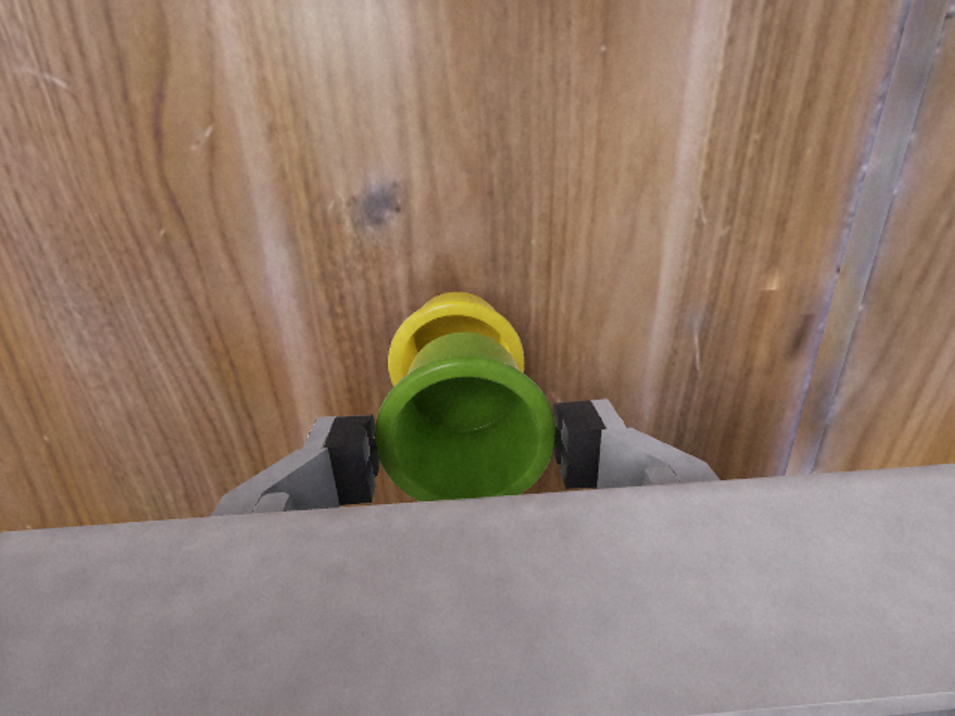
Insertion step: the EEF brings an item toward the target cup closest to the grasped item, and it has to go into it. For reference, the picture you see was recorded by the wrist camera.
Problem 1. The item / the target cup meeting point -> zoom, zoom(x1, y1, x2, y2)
zoom(350, 210, 640, 500)
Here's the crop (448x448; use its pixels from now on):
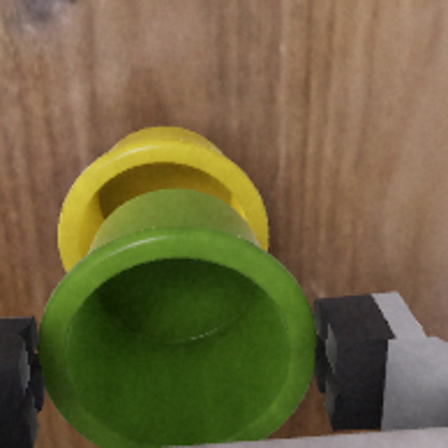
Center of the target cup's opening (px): (163, 243)
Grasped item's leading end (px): (175, 268)
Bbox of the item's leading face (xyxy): [87, 187, 261, 342]
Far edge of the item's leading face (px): (174, 342)
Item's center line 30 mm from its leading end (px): (177, 341)
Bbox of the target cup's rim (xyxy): [78, 163, 248, 316]
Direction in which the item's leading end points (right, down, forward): [-0.04, -0.41, 0.91]
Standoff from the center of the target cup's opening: 25.0 mm
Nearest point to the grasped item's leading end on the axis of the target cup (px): (162, 290)
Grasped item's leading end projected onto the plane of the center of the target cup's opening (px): (174, 223)
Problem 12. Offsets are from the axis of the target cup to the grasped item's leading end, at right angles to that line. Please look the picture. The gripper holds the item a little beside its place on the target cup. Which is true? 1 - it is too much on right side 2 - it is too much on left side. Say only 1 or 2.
1
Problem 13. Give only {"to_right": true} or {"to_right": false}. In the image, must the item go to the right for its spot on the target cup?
{"to_right": false}
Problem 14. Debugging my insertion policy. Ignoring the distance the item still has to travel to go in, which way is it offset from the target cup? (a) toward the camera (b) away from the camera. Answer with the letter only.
a
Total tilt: 0.8°
